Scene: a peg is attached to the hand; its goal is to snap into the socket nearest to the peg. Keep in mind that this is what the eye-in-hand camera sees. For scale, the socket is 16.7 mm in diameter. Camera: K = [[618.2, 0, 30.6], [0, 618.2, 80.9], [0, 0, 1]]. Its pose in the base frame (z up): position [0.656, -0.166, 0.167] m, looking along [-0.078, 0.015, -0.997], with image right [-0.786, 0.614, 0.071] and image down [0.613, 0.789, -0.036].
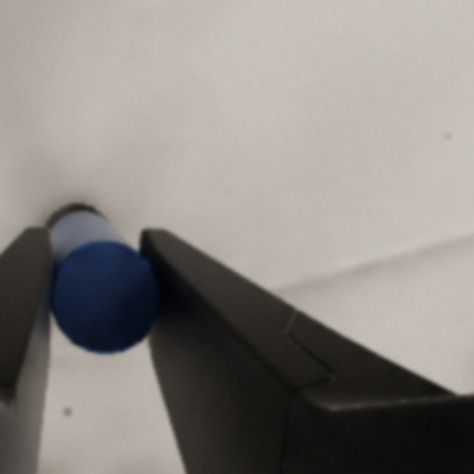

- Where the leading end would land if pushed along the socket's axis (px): (77, 239)
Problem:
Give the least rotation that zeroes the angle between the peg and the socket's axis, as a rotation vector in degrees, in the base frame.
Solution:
[-7, -1, 0]
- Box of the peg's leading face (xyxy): [46, 211, 117, 283]
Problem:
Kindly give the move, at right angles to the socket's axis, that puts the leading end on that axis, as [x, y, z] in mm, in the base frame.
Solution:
[-0.1, -0.1, 0.0]
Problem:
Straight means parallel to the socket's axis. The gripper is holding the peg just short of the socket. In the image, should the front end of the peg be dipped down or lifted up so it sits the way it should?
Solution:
up
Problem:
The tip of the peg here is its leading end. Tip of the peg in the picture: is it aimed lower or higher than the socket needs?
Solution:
lower
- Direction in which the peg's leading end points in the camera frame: [0.02, 0.12, 0.99]
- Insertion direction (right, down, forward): [-0.07, 0.04, 1.00]
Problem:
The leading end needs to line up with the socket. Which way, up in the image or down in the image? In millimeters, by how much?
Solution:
Up, 0.1 mm
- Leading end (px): (82, 247)
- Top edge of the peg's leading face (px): (82, 210)
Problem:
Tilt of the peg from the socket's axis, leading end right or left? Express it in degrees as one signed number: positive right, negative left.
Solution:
5
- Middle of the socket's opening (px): (77, 239)
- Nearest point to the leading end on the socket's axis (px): (82, 246)
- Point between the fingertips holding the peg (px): (86, 256)
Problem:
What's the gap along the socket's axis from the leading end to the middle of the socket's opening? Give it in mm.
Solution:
Unclear when looking along the axis: about 4 to 20 mm. A look from the side would help.
